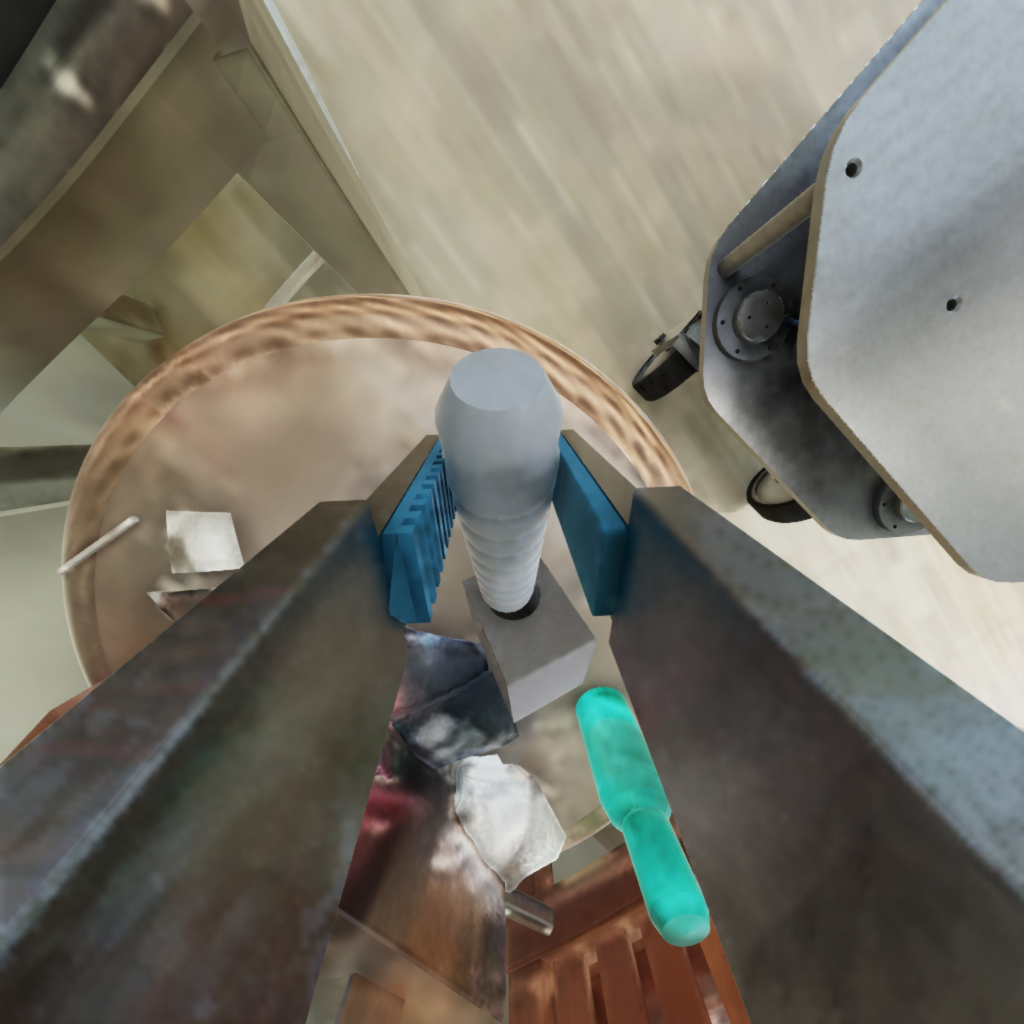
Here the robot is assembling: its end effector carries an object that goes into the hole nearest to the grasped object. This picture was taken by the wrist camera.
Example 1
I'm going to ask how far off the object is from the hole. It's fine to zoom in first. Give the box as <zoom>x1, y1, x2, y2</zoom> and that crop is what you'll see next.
<zoom>370, 340, 690, 660</zoom>
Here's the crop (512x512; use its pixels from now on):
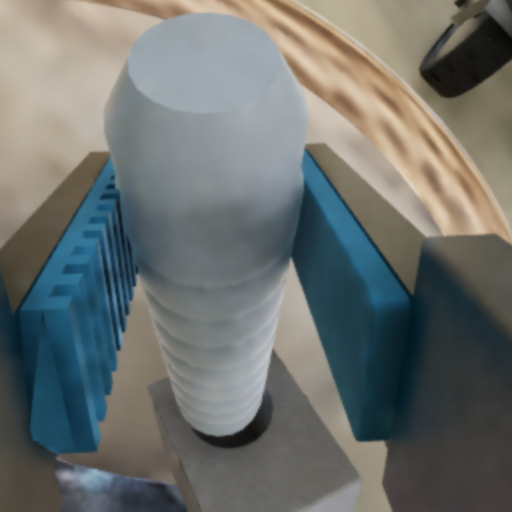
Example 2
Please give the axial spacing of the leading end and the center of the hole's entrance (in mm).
7.7
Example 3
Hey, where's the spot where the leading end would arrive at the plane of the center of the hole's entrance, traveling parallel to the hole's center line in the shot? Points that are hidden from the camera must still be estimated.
[220, 407]
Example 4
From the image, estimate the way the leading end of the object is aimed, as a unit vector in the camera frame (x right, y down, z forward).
[0.00, 0.50, 0.87]
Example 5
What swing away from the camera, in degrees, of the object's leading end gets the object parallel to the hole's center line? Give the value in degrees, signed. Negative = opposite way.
-16
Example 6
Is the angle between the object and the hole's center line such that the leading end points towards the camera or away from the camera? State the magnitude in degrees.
16° away
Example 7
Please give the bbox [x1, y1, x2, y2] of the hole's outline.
[186, 371, 272, 447]
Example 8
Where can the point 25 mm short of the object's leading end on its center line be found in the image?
[218, 366]
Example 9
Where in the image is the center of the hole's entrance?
[229, 407]
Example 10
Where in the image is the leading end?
[219, 394]
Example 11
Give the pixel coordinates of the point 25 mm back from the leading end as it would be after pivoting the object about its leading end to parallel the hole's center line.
[214, 344]
